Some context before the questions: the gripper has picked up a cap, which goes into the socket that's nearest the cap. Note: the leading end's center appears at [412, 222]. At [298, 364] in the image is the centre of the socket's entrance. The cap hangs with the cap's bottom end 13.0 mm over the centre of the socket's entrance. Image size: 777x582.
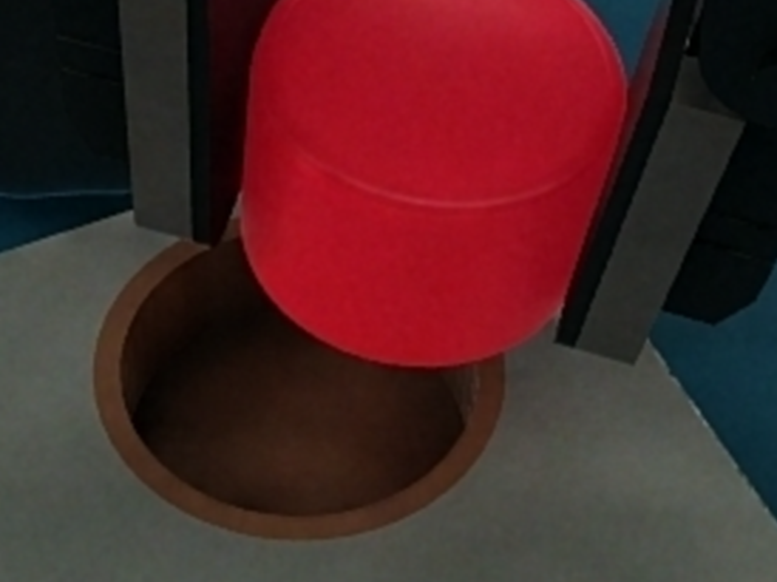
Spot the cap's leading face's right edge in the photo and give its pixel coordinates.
[583, 237]

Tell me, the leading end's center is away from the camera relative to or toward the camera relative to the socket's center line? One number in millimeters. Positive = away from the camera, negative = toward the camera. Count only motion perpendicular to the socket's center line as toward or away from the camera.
6.4

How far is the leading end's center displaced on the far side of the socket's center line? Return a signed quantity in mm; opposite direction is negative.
6.4

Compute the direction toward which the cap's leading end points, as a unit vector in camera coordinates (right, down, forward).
[-0.05, 0.54, 0.84]

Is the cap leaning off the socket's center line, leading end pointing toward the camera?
no

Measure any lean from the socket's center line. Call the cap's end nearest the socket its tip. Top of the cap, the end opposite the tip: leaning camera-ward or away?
Camera-ward

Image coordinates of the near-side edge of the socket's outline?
[288, 516]

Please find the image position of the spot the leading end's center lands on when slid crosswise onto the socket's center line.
[300, 273]

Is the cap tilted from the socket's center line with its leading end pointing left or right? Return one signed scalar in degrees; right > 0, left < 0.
-4

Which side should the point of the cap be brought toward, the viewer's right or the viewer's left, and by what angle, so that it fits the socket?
The viewer's right, 4°

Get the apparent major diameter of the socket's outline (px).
359 px

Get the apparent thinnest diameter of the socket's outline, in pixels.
287 px

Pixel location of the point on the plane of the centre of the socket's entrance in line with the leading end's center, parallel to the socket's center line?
[404, 315]

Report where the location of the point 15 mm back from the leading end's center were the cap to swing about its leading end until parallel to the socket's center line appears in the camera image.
[422, 100]

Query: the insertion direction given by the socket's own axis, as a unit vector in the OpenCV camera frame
[0.01, 0.60, 0.80]
